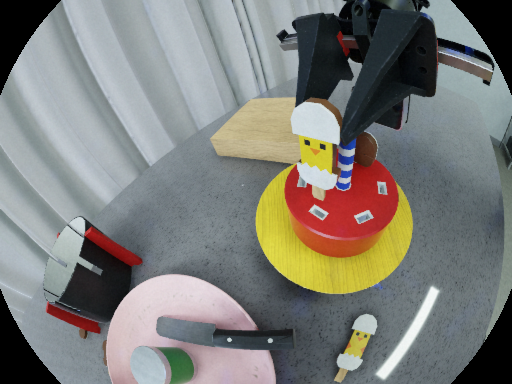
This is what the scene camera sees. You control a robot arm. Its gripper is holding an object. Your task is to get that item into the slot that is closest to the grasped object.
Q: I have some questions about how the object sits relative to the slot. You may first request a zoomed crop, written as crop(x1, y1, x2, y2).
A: crop(270, 140, 370, 240)
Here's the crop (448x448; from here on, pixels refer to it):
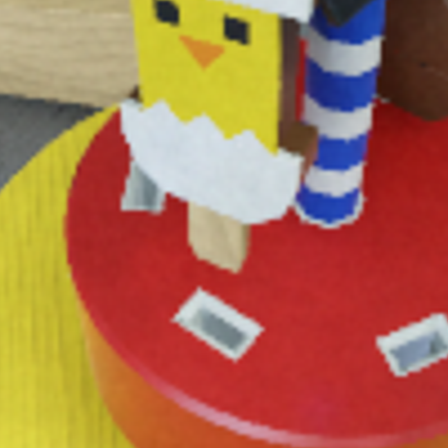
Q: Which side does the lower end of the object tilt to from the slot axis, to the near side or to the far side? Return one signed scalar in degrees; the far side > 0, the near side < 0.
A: -2
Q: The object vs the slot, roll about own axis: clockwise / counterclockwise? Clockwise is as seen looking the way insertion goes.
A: counterclockwise
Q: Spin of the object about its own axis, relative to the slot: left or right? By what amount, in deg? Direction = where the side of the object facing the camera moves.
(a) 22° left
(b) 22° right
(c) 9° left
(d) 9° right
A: d
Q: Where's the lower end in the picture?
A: [218, 262]
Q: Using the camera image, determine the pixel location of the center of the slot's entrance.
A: [217, 323]
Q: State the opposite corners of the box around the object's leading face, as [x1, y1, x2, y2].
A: [193, 249, 242, 275]
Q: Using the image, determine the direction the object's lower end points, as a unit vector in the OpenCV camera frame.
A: [0.24, 0.66, 0.71]
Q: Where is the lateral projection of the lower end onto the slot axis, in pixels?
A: [218, 260]
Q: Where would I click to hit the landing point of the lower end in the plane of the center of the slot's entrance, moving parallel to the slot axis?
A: [217, 325]
